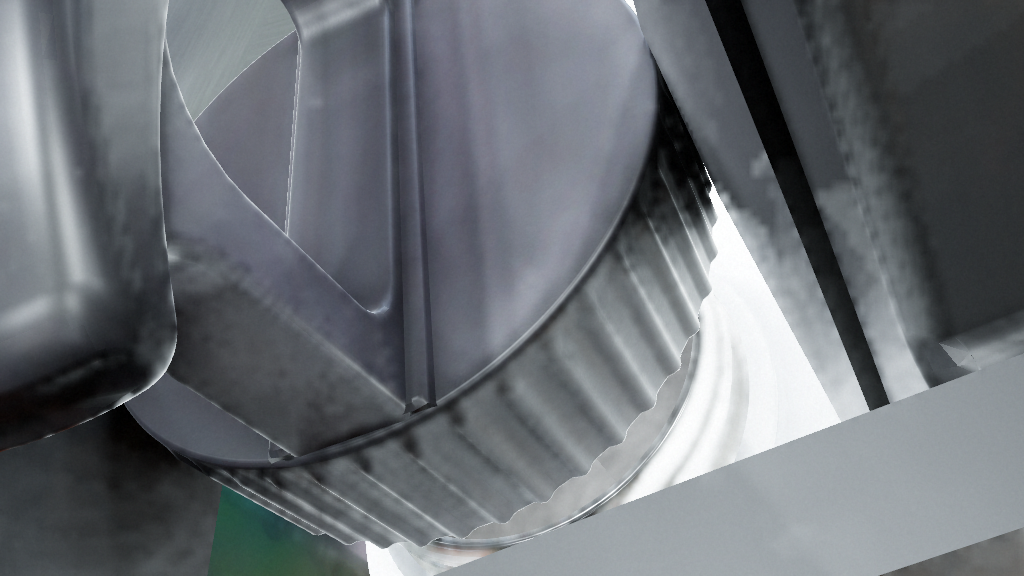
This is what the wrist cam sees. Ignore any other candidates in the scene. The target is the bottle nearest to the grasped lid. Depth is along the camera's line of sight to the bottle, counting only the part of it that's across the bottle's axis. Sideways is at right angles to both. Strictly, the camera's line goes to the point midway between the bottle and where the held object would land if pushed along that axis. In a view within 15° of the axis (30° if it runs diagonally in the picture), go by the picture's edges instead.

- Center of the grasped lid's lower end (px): (451, 284)
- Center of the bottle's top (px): (509, 358)
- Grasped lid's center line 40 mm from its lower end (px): (251, 54)
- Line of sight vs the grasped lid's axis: 46.1 deg
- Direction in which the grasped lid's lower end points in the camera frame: [0.43, 0.54, 0.72]
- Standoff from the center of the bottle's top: 0.0216 m
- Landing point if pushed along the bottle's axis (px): (523, 371)
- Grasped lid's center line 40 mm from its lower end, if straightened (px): (253, 46)
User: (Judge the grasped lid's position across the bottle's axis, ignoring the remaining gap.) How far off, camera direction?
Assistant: 3.7 mm too close to the camera.
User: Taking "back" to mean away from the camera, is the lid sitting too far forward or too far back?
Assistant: too far forward
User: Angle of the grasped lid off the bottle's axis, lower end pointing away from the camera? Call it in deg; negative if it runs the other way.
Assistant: 1.5
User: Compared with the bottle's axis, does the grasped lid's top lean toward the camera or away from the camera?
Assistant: Toward
